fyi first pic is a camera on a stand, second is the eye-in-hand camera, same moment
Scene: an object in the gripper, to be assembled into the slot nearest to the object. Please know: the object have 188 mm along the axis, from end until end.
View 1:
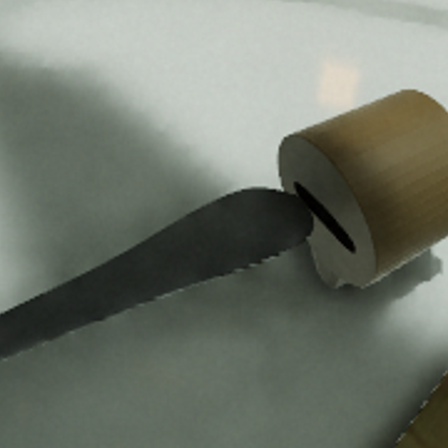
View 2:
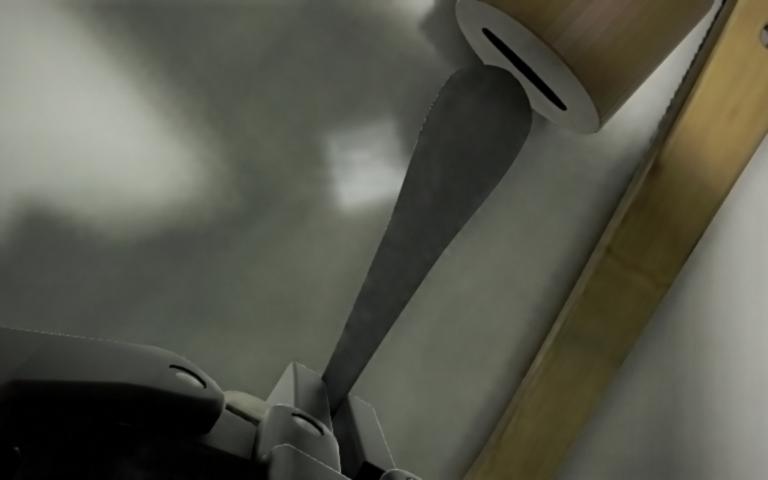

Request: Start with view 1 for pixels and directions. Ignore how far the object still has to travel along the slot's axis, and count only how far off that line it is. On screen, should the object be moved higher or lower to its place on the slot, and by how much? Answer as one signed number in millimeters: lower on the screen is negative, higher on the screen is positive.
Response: -6 mm
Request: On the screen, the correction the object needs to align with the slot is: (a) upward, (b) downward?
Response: (b) downward
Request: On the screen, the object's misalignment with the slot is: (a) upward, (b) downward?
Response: (a) upward
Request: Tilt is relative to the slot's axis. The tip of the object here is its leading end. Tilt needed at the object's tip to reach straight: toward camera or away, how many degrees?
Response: Toward, 19°
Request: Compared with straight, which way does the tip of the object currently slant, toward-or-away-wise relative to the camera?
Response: Away from the camera
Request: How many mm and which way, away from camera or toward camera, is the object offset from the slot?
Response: 3 mm toward the camera.
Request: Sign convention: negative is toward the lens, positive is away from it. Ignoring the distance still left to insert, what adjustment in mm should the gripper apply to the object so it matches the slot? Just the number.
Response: 3
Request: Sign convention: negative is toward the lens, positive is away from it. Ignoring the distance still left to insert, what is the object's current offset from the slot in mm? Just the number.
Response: -3
